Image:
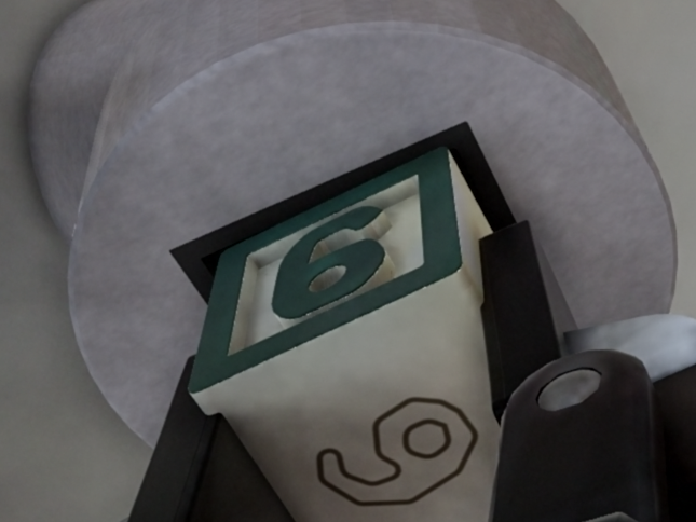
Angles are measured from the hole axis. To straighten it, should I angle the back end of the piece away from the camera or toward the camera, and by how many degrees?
Away from the camera, 7 degrees
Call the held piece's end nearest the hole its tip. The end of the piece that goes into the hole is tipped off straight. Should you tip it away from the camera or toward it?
toward
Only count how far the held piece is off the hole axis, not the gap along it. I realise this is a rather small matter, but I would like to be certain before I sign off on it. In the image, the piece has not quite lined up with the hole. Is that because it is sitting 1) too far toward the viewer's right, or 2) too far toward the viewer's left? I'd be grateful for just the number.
1
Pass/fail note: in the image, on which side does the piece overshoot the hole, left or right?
Right
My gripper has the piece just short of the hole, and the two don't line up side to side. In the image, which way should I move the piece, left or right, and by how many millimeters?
Left, 0.8 mm
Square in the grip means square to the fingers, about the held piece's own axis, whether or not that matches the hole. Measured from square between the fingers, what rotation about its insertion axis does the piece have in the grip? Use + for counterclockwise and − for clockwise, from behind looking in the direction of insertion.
2°
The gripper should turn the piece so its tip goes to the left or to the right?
So the tip goes to the left.
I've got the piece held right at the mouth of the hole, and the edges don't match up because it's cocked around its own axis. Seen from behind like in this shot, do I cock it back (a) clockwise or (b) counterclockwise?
a
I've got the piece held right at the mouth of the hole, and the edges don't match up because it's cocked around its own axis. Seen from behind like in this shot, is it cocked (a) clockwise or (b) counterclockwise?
b
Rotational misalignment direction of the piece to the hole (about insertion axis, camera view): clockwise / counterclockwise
counterclockwise
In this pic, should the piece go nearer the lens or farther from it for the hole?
Farther
